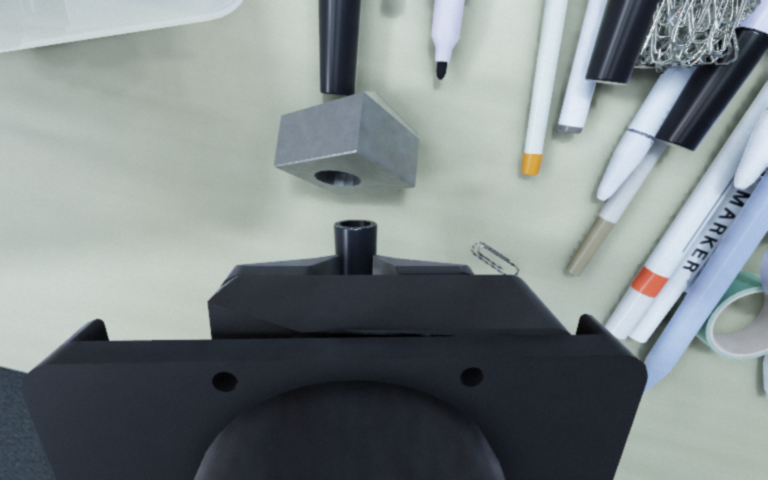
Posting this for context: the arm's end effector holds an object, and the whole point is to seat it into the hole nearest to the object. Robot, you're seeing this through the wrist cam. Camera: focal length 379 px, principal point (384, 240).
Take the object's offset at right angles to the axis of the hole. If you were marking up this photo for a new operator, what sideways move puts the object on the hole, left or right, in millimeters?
Left, 9.2 mm

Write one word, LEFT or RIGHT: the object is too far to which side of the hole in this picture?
RIGHT

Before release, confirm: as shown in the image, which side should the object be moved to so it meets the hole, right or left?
Left

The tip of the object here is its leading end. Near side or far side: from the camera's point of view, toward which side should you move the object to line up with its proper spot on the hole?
Near side

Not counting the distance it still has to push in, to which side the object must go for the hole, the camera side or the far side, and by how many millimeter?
To the camera side, 4.0 mm.

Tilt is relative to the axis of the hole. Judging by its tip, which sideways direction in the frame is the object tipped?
Left

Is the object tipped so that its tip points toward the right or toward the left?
Its tip points toward the left.

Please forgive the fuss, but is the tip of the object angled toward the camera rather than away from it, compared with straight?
Yes

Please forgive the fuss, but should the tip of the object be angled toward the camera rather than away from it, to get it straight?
No

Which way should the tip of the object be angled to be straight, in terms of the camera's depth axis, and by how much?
Away from the camera, 23°
